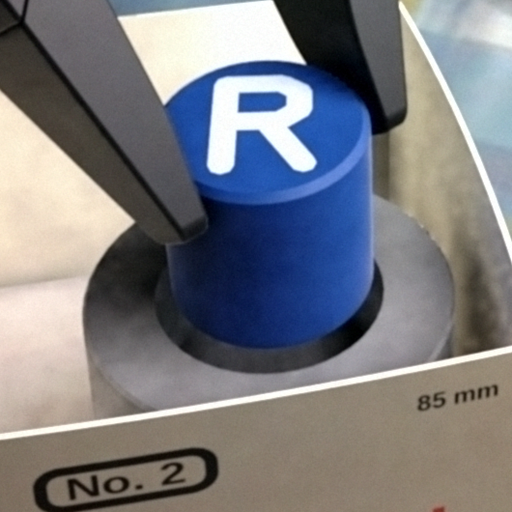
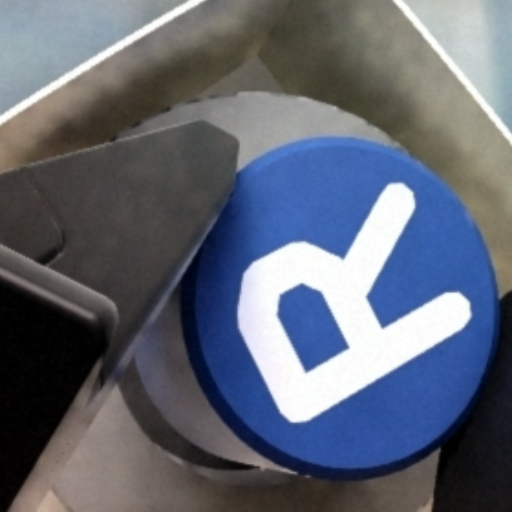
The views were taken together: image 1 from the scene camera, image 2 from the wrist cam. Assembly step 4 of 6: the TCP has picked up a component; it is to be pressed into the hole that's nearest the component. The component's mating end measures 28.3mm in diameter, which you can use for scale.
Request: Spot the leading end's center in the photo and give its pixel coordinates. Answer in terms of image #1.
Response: (272, 275)
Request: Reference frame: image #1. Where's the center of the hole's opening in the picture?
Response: (269, 290)
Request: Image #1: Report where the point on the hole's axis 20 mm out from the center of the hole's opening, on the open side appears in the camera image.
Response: (264, 178)
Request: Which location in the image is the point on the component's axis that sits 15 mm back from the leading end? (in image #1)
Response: (267, 198)
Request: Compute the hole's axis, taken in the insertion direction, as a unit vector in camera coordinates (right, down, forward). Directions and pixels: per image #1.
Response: [0.00, 0.87, 0.50]
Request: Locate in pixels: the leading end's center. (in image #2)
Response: (263, 323)
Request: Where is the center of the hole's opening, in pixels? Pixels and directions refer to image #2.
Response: (261, 328)
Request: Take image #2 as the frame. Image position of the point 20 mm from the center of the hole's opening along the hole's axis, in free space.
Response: (296, 322)
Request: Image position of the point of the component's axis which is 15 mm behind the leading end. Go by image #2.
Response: (302, 313)
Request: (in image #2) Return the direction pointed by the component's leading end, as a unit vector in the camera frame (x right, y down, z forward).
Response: [-0.33, 0.26, 0.91]
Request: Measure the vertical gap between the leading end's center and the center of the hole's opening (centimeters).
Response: 0.3
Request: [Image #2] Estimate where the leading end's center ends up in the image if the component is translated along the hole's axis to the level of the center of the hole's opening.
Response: (259, 323)
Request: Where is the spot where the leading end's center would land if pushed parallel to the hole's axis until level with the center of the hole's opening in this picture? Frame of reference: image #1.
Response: (273, 290)
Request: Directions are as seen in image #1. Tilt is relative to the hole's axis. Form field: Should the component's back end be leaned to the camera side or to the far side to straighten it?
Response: The back end should be leaned 5° to the far side.
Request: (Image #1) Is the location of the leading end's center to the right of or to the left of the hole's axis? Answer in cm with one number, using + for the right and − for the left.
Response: 0.0
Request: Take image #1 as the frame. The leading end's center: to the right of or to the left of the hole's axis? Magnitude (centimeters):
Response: 0.0 cm
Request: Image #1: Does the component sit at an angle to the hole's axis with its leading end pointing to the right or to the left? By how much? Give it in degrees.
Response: 1° right
